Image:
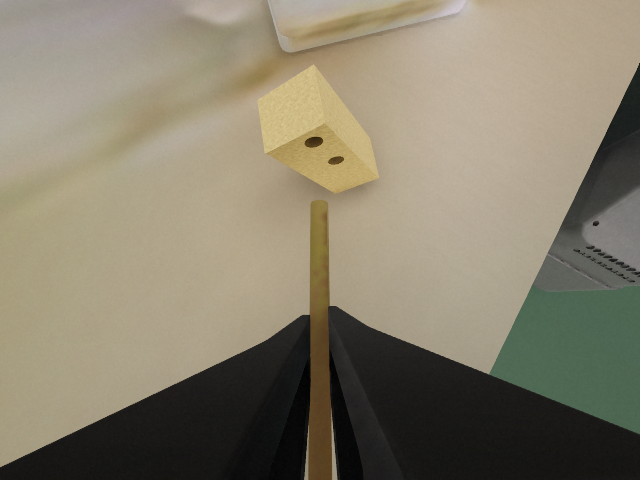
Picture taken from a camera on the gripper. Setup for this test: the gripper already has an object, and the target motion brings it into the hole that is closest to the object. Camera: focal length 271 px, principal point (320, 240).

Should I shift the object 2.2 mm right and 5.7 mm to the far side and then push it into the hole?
No. Swing the object's rear end 9 degrees right and 6 degrees to the far side, pivoting on its leading end. Then make that move, and slide it straight in.
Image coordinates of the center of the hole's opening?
(313, 142)
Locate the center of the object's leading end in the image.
(319, 203)
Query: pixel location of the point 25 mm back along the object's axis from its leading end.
(319, 267)
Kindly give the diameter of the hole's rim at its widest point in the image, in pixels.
19 px
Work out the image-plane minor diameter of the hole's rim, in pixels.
11 px
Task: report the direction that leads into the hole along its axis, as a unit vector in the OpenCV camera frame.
[-0.17, -0.96, 0.21]
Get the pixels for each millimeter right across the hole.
2.3
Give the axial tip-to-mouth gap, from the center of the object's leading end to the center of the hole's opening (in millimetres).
29.7 mm
